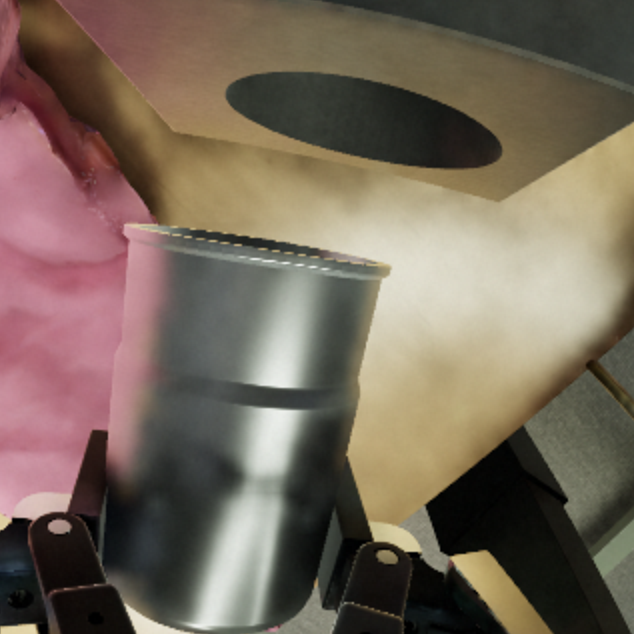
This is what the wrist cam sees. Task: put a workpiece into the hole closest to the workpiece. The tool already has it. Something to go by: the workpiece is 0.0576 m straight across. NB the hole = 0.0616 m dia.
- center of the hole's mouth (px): [363, 125]
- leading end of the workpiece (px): [258, 242]
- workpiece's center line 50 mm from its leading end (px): [224, 459]
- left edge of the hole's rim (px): [225, 97]
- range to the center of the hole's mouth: 15.5 cm
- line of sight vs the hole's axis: 74°
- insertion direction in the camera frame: [0.21, -0.96, -0.17]
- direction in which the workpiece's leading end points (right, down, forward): [0.15, -0.95, -0.29]
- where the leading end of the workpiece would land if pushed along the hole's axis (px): [288, 107]

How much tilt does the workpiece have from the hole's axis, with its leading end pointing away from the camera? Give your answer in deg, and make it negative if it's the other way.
-7

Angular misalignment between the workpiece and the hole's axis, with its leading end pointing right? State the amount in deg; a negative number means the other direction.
-3

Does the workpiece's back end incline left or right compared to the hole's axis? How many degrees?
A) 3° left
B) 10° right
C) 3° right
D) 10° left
C
